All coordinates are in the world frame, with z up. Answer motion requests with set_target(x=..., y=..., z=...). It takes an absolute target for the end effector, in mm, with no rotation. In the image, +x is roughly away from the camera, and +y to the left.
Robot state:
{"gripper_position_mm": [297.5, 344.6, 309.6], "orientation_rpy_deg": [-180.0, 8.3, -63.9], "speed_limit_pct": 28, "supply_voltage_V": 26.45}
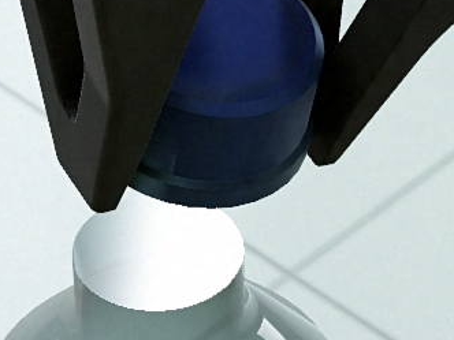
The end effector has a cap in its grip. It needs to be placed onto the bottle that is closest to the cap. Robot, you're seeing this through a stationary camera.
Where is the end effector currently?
[297.5, 344.6, 309.6]
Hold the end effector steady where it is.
set_target(x=297.5, y=344.6, z=309.6)
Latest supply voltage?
26.45 V
